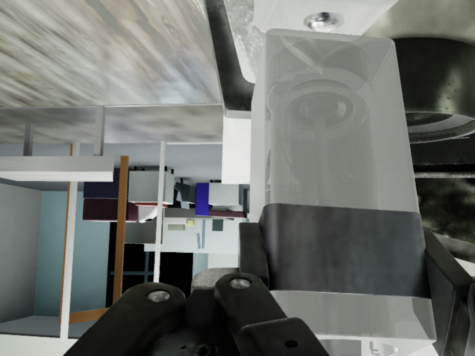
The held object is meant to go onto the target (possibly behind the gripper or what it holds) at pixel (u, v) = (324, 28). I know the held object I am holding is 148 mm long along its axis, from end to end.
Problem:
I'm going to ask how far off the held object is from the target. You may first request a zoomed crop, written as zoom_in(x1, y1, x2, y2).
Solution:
zoom_in(180, 0, 420, 240)
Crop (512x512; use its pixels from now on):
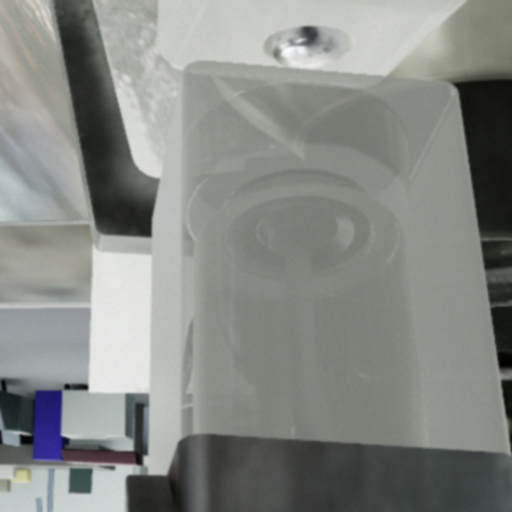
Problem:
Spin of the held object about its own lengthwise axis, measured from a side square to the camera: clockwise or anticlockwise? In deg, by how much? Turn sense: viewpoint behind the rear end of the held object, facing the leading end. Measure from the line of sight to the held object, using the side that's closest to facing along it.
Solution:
Clockwise, 15°
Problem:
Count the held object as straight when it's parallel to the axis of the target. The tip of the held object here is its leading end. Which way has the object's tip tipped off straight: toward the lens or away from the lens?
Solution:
Away from the lens, by 21°.
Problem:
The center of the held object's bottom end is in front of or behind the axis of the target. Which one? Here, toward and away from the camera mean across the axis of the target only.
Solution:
Behind
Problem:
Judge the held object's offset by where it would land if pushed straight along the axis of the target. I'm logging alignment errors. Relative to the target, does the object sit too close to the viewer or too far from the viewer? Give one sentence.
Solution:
It sits too far from the viewer.
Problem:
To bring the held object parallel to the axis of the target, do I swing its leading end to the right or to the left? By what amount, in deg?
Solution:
Right, 3°
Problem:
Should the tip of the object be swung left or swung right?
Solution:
It should be swung right.
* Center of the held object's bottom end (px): (292, 158)
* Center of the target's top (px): (308, 61)
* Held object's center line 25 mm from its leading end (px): (299, 272)
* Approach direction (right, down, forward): [0.03, -0.99, 0.12]
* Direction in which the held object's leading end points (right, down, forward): [0.03, -0.88, 0.47]
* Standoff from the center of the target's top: 16 mm
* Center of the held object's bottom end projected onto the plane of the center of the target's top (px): (293, 76)
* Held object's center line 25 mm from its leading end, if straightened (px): (291, 292)
